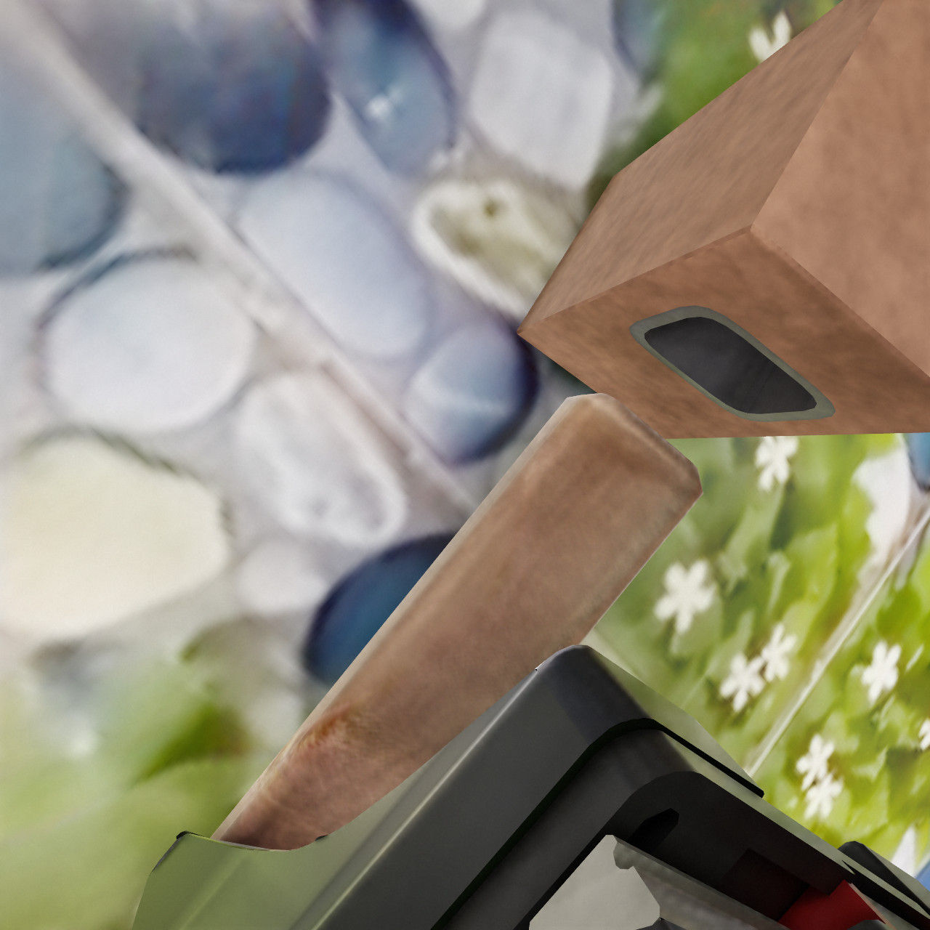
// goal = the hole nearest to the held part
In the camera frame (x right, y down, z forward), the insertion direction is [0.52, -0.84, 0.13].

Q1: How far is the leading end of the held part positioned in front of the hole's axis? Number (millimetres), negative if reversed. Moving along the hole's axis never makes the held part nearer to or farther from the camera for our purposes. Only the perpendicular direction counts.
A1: -2.5
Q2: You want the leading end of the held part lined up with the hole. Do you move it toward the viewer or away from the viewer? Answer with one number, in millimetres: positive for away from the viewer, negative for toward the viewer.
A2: -2.5
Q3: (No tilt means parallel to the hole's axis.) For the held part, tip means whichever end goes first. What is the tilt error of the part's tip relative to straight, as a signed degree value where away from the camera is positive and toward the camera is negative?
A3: -5.6°
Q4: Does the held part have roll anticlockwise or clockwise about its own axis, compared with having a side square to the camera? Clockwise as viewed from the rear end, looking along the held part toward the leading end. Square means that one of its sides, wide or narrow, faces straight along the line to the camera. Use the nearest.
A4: Clockwise
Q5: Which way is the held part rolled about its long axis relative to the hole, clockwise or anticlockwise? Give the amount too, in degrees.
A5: 8.6 degrees anticlockwise
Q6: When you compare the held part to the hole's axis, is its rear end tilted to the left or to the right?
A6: Left
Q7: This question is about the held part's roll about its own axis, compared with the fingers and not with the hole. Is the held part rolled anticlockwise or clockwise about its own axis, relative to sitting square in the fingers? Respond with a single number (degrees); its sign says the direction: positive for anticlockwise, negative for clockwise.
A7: 22.8
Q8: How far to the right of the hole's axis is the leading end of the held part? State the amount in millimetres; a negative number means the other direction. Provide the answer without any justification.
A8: -8.2
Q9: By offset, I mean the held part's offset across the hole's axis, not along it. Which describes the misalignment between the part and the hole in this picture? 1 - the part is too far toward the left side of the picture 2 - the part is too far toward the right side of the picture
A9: 1
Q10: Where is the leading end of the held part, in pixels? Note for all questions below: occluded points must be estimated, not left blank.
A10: (640, 432)
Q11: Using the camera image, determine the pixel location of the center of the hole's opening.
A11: (726, 369)
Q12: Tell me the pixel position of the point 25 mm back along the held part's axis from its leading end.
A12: (561, 530)
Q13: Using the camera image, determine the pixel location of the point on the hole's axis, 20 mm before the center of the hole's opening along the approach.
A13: (676, 455)
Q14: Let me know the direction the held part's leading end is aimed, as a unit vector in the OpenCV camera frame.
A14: [0.63, -0.78, 0.00]
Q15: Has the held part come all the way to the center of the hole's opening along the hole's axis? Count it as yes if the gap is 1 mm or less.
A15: No
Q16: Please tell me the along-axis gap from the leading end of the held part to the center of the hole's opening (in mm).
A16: 18.7
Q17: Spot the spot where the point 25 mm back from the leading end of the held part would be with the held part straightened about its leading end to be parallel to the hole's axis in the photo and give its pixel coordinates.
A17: (577, 540)
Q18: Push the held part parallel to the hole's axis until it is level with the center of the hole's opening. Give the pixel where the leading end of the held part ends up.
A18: (685, 354)
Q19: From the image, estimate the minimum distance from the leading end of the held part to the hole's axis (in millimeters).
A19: 8.6
